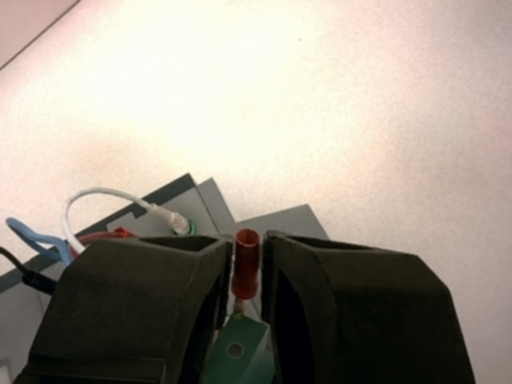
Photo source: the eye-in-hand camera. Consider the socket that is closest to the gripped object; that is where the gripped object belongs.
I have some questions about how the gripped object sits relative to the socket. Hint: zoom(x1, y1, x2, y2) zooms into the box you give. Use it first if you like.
zoom(170, 260, 290, 380)
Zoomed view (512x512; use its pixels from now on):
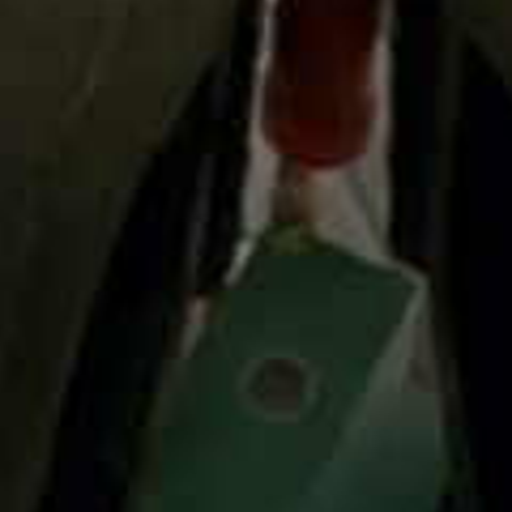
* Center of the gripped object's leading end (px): [290, 243]
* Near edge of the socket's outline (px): [275, 416]
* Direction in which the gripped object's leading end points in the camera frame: [-0.07, 0.68, 0.73]
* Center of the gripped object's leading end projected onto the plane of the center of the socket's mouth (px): [288, 272]
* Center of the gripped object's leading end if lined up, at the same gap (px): [279, 357]
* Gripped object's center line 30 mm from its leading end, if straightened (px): [307, 17]

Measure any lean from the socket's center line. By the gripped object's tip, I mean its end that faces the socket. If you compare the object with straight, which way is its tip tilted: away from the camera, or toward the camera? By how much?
Away from the camera, 3 degrees

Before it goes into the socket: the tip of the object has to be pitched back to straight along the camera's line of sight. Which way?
Toward the lens

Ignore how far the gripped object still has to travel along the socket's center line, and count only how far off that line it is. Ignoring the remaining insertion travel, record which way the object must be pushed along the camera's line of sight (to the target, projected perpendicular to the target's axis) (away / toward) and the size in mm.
Toward, 10 mm

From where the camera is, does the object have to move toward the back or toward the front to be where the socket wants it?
front
